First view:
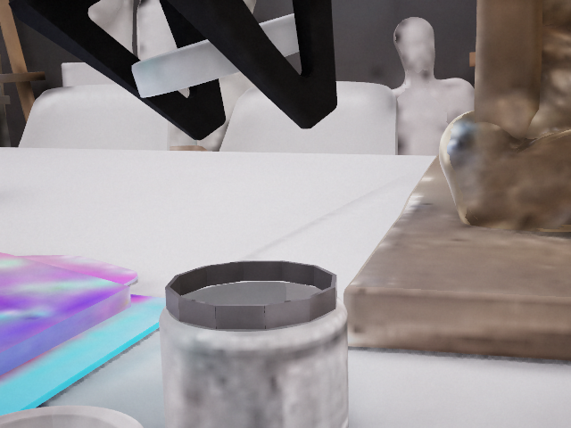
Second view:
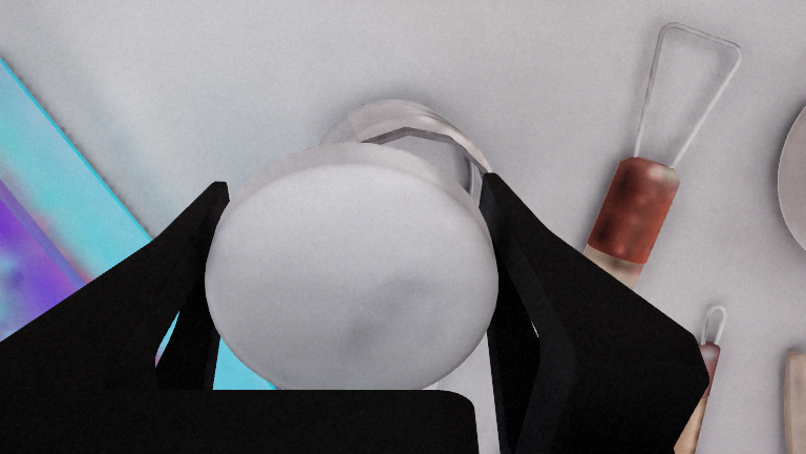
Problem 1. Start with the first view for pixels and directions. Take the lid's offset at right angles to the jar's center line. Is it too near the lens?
No
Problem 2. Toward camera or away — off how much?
24.4 mm away from the camera.
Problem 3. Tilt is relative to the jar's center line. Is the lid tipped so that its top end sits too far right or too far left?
left
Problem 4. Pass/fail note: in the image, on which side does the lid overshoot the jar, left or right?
Left
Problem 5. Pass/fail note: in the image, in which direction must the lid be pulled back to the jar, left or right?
Right
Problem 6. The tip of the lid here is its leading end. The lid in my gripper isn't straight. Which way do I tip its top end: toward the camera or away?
Away from the camera.
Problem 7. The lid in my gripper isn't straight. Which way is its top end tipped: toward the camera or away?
Toward the camera.
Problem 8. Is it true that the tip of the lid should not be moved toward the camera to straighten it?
No
